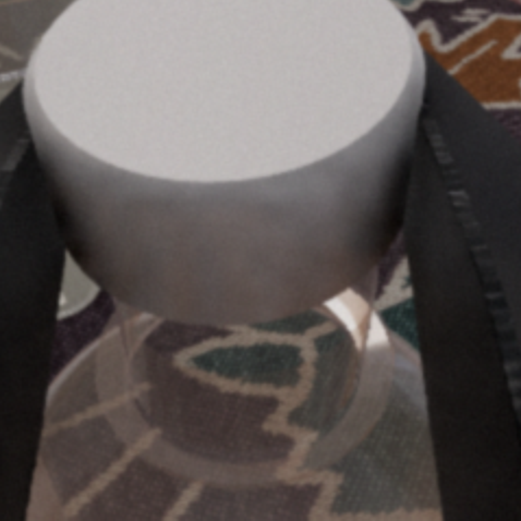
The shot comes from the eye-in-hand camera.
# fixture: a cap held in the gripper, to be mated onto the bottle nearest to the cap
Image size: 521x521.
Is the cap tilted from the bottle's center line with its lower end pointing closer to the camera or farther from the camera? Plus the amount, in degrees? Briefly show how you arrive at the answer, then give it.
If it were straight, the cap would be seen about 48° from end-on
It's seen about 44° from end-on
Its tail end leans 48 - 44 = 4° closer to the camera, so its lower end points farther from the camera
Final answer: Farther, 4°

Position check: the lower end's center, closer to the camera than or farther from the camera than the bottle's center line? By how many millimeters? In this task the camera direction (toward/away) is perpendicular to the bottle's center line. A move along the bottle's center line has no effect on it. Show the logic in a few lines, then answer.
Lower end at x=230, y=178, bottle at x=246, y=351
Gap along the axis ≈ 33.5 mm
Pushed straight on, it lands at x=234, y=377
Its miss has a component of 25.4 px closer to the camera
Scale that way ≈ 6.5 px/mm
Offset = 25.4 / 6.5 = 3.9 mm
Final answer: Closer, 3.9 mm

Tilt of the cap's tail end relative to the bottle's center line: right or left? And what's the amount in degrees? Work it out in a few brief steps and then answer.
Lower end at x=230, y=178
10 mm back along its center line: x=225, y=96
If it were straight, that would be at x=228, y=91
The difference has a component of 3.0 px left
At about 11.97 px/mm, that's 3.0 / 11.97 = 0.3 mm
Its tail end leans asin(0.3 / 10) = 2° that way, so its lower end points right
Final answer: Left, 2°

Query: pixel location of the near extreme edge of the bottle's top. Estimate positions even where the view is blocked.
x=246, y=482

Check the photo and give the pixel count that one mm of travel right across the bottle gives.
8.2
